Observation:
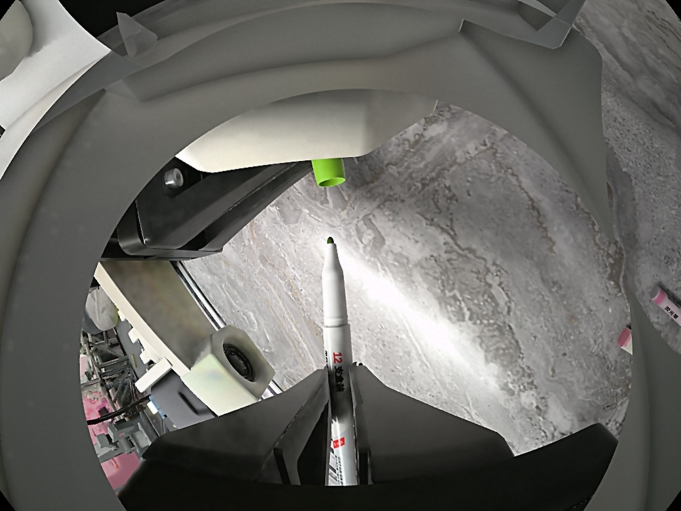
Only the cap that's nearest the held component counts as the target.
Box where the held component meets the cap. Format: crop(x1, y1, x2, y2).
crop(250, 130, 450, 330)
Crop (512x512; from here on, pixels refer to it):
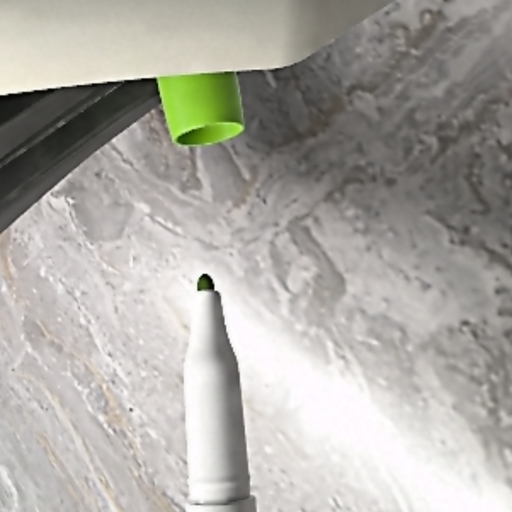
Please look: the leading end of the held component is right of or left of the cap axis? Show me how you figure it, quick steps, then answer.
Leading end at (204, 273), cap at (208, 134)
Gap along the axis ≈ 20.2 mm
Pushed straight in, it lands at (178, 140)
Its miss has a component of 31.0 px left
Scale that way ≈ 6.77 px/mm
Offset = 31.0 / 6.77 = 4.6 mm
So: Left
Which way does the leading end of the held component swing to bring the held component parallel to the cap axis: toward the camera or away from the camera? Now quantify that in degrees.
Toward, 4 degrees
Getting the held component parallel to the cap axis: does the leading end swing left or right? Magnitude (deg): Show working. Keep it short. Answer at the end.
Leading end at (204, 273)
30 mm back along its center line: (219, 482)
If it were straight, that would be at (245, 476)
The difference has a component of 26.5 px left
At about 6.96 px/mm, that's 26.5 / 6.96 = 3.8 mm
Its rear end leans asin(3.8 / 30) = 7° that way, so its leading end points right
So: Left, 7 degrees
